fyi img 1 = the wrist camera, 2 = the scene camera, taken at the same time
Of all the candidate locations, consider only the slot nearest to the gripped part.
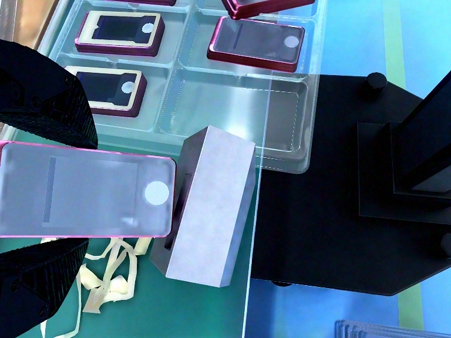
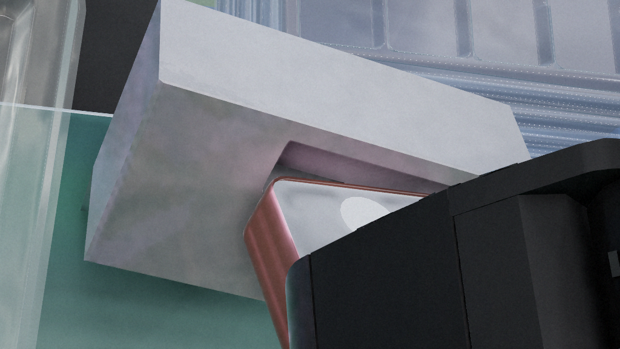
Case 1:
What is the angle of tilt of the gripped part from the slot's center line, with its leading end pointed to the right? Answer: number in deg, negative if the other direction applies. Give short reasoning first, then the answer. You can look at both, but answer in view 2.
Leading end at (346, 208)
10 mm back along its center line: (360, 239)
If it were straight, that would be at (351, 237)
The difference has a component of 8.1 px to the right
At about 4.31 px/mm, that's 8.1 / 4.31 = 1.9 mm
Its tail end leans asin(1.9 / 10) = 11° that way, so its leading end points to the left
Final answer: -11
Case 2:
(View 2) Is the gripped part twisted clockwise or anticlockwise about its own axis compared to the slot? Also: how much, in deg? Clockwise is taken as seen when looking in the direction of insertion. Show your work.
Across its leading end, its midline runs from (256, 198) to (427, 217)
Matched to the slot, that would run from (256, 199) to (428, 216)
So it's rolled about 1° clockwise
Final answer: 1° clockwise
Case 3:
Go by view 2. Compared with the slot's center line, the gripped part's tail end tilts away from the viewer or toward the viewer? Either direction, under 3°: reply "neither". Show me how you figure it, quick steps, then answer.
If it were straight, the gripped part would be seen about 43° from end-on
It's seen about 51° from end-on
Its tail end leans 51 - 43 = 8° away from the viewer, so its leading end points toward the viewer
Final answer: Away
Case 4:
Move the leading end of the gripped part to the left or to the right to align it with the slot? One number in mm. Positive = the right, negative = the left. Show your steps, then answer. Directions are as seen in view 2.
Leading end at (346, 208), slot at (373, 194)
Gap along the axis ≈ 6.0 mm
Pushed straight in, it lands at (343, 191)
Its miss has a component of 29.6 px to the left
Scale that way ≈ 4.1 px/mm
Offset = 29.6 / 4.1 = 7.2 mm
Final answer: +7.2
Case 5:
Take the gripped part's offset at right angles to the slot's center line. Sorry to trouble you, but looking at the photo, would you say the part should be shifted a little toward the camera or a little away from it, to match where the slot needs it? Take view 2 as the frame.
away
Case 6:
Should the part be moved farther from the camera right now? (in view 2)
Yes
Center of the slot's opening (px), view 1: (178, 210)
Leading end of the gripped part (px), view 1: (172, 197)
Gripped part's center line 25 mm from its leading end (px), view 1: (134, 195)
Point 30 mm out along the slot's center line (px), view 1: (134, 198)
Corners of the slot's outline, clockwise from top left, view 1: (185, 173), (192, 172), (169, 251), (163, 247)
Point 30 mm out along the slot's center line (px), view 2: (393, 283)
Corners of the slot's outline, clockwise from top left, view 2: (288, 139), (484, 195), (450, 243), (259, 192)
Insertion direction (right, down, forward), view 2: [-0.10, -0.65, 0.75]
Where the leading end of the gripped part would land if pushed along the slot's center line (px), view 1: (180, 199)
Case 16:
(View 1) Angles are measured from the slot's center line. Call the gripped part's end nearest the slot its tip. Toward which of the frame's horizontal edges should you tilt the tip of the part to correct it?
Toward the bottom edge
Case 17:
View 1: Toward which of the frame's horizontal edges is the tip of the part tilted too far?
Toward the top edge
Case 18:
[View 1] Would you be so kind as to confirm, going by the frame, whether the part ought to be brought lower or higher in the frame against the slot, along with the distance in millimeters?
Lower, 7.4 mm
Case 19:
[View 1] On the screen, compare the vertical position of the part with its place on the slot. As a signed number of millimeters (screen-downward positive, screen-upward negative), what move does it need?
+7.4 mm
